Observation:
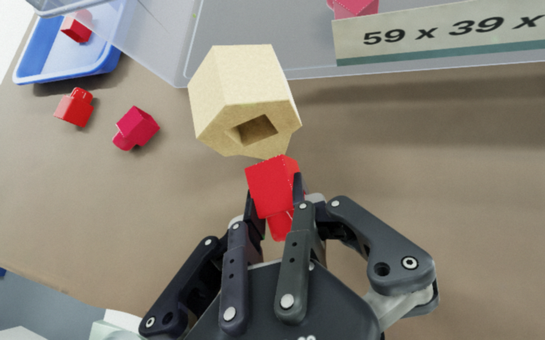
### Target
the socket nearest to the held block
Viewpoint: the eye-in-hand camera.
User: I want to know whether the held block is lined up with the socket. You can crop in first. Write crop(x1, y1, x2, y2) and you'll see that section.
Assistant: crop(160, 40, 350, 230)
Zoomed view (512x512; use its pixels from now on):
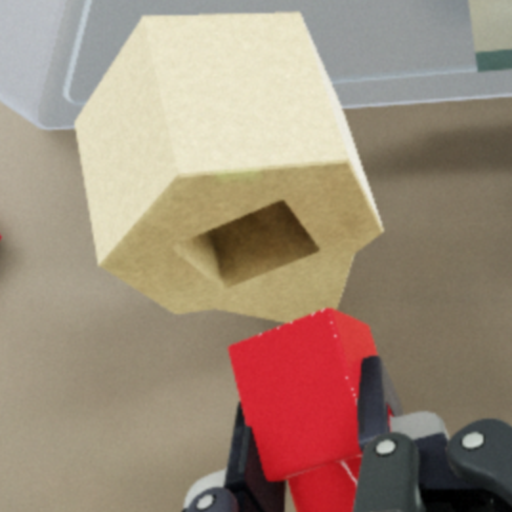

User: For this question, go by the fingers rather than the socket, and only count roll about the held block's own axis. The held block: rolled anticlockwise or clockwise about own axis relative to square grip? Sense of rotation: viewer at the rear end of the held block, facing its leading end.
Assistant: anticlockwise
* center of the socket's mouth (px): (250, 248)
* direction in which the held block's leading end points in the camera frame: [-0.25, -0.94, 0.24]

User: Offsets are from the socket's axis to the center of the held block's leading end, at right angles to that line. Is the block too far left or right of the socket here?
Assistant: right
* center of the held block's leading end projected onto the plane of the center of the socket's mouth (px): (274, 240)
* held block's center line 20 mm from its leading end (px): (319, 402)
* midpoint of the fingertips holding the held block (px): (319, 400)

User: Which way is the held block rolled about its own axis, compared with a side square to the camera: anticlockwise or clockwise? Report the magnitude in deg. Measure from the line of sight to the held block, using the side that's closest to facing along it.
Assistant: 21 degrees anticlockwise
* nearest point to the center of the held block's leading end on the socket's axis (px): (274, 343)
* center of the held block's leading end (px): (300, 335)

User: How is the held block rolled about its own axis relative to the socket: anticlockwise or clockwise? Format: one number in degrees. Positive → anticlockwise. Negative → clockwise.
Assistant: 8

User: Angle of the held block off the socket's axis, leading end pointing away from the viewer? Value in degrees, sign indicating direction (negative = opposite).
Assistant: -7

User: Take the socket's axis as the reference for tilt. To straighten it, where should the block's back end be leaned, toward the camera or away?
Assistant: It should be leaned toward the camera.
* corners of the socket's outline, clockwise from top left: (169, 246), (283, 199), (321, 250), (222, 289)
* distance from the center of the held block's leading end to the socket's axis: 8 mm
